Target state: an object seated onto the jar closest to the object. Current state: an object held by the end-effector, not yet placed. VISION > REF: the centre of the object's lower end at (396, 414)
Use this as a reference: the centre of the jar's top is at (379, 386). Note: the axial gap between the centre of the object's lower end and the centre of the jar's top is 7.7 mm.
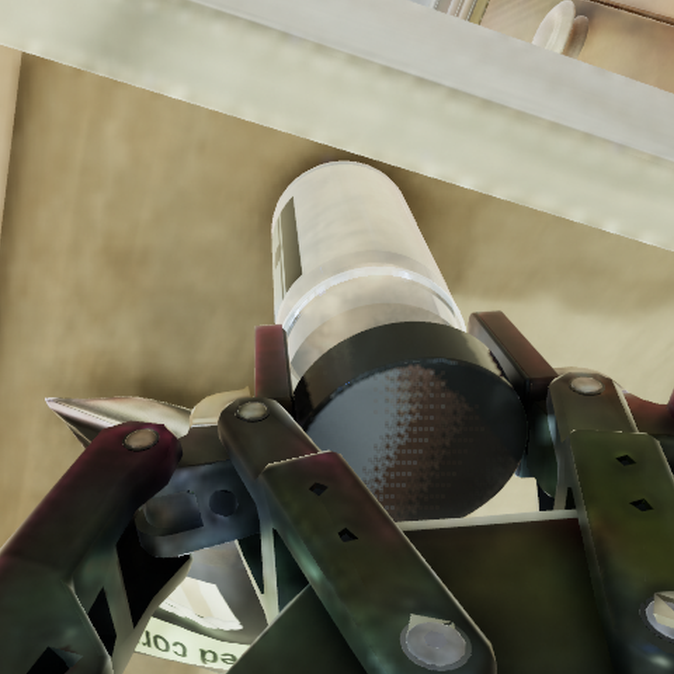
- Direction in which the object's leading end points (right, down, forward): [-0.09, -0.58, 0.81]

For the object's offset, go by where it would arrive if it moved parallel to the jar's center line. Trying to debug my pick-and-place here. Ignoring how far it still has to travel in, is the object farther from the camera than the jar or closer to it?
Farther

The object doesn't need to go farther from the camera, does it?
No, it doesn't.

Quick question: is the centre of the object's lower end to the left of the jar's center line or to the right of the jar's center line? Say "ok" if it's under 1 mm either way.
Right

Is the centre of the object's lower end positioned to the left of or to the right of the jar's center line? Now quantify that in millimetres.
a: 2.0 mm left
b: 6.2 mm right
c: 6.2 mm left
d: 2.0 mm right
d
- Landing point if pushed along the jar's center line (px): (391, 392)

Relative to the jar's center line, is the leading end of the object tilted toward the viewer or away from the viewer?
Toward

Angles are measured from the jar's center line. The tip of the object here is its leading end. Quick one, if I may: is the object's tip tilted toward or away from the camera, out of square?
Toward
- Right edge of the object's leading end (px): (506, 385)
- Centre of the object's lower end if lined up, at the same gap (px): (384, 408)

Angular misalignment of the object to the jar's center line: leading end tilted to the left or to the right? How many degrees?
Left, 4°
